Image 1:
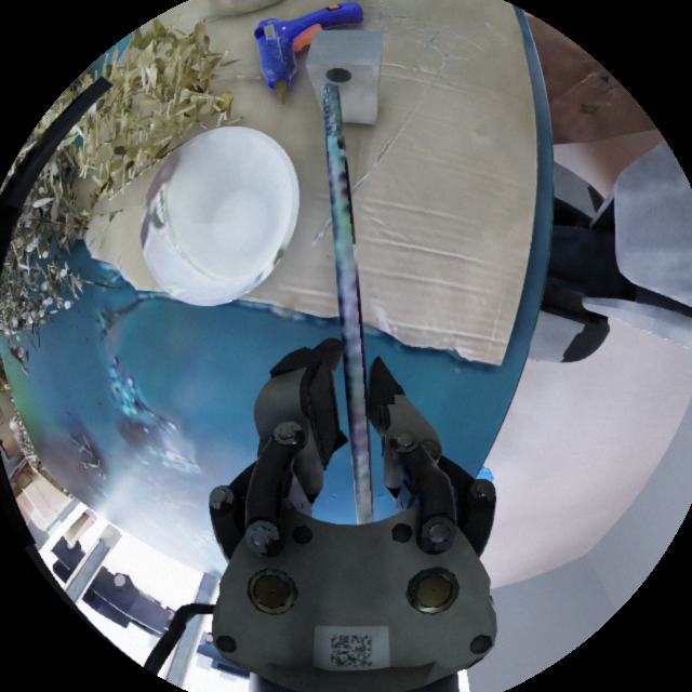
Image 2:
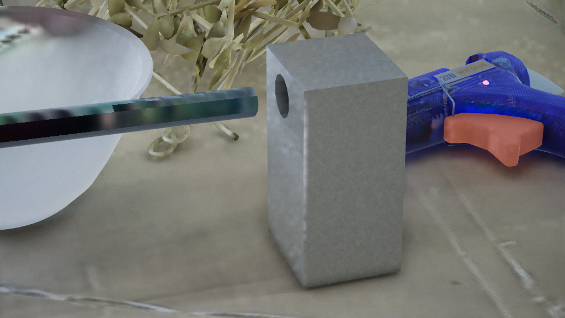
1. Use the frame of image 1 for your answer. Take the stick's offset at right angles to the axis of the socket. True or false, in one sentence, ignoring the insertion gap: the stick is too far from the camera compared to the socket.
True, it is too far from the camera.
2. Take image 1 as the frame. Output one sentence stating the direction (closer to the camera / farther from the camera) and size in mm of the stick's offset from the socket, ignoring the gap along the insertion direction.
The stick is 3.3 mm farther from the camera.
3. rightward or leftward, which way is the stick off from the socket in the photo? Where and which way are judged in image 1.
leftward
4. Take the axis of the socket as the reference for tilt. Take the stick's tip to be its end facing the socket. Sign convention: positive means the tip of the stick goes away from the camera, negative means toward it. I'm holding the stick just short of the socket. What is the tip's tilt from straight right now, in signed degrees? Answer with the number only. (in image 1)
9
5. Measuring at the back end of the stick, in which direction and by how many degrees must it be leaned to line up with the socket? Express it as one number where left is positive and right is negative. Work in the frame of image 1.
+10°
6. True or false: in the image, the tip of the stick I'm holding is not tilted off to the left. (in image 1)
False
